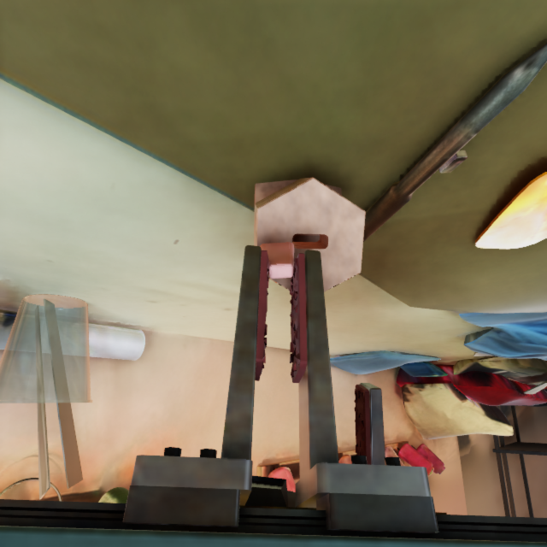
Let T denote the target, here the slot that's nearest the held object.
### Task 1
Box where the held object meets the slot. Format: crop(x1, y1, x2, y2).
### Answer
crop(190, 150, 380, 340)
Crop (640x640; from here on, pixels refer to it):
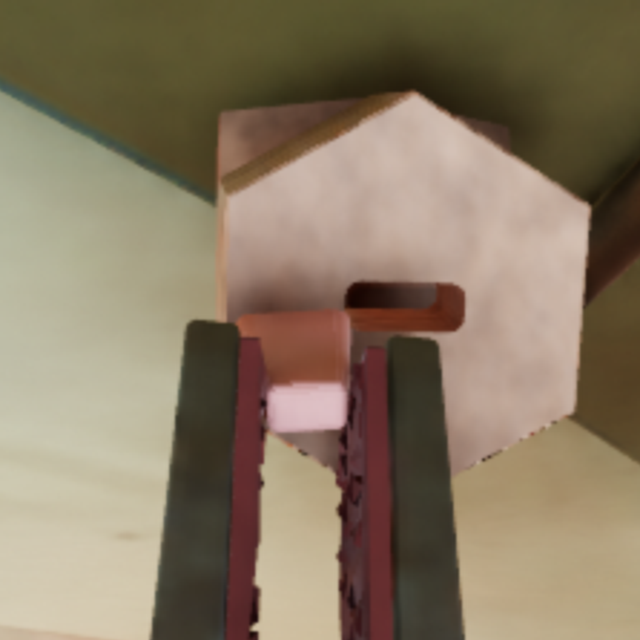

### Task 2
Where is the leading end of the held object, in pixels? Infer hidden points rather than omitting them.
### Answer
(292,329)

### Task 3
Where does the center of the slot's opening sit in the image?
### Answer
(405,307)

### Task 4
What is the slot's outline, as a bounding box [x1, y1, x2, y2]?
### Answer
[344, 281, 465, 332]

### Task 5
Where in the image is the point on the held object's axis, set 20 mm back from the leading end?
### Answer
(300,372)

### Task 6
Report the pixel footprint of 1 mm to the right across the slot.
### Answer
8.1

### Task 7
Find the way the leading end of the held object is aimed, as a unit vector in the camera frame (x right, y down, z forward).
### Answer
[-0.03, -0.29, 0.96]

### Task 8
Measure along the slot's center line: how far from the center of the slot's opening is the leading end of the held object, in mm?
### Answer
Can't tell exactly from nearly end-on: roughly 0 to 9 mm. A look from the side would settle it.

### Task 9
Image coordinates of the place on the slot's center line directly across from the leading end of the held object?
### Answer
(407,309)

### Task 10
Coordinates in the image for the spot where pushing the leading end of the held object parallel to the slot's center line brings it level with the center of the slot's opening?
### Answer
(291,326)

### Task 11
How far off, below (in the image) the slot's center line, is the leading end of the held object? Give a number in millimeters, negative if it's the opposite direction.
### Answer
+2.3

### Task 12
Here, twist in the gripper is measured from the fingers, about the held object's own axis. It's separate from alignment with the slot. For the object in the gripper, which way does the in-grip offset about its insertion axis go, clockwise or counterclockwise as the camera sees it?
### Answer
counterclockwise

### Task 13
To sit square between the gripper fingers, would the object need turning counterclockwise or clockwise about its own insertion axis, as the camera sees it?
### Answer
Clockwise

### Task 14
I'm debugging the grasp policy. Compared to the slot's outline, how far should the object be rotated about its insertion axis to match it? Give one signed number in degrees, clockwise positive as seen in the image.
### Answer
5°

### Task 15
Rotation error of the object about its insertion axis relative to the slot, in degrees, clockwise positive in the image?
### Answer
-5

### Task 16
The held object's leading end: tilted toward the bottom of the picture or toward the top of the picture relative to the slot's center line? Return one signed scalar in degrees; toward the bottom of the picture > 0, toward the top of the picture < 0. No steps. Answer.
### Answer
-4

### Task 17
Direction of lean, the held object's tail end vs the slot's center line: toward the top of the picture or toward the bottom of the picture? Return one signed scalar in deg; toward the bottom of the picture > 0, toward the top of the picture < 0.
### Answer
+4

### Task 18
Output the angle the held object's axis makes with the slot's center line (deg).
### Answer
5°
